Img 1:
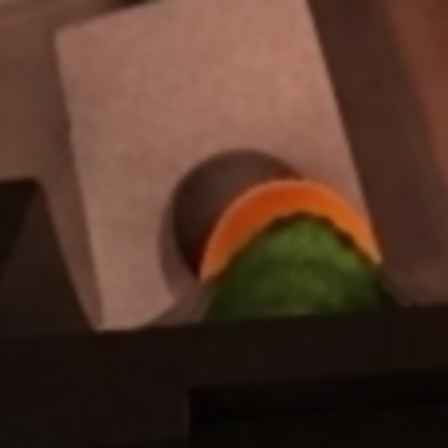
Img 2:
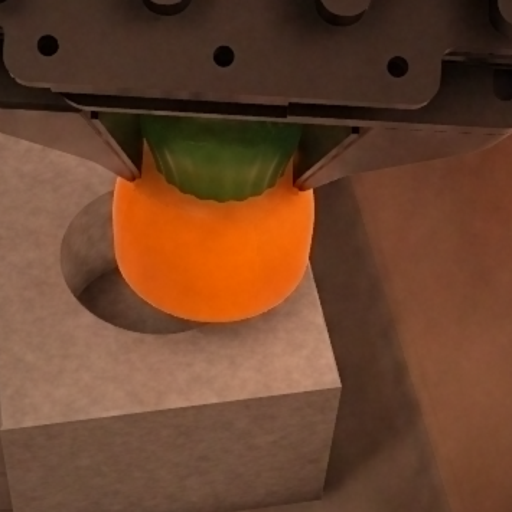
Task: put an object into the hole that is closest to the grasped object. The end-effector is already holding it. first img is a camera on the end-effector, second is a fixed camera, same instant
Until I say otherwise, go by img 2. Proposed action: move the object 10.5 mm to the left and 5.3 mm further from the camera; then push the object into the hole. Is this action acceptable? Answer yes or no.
No. Tilt the object's back end 5 degrees nearer to the camera, pivoting on its leading end. Then make that move, and slide it straight in.
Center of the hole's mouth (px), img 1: (241, 241)
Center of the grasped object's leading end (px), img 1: (290, 274)
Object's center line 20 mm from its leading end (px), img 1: (292, 295)
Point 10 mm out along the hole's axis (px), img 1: (240, 254)
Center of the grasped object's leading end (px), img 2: (211, 251)
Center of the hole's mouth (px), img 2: (157, 255)
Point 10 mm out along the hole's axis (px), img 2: (157, 223)
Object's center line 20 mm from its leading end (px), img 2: (215, 174)
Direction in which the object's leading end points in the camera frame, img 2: [-0.05, 0.64, 0.76]
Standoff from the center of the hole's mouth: 8.4 mm
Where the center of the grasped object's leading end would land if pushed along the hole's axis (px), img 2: (210, 277)
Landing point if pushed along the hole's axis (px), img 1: (289, 263)

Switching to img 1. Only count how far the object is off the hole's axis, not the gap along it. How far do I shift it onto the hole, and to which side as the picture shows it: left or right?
10.9 mm to the left

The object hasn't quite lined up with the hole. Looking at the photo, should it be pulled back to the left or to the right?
It should be pulled back to the left.
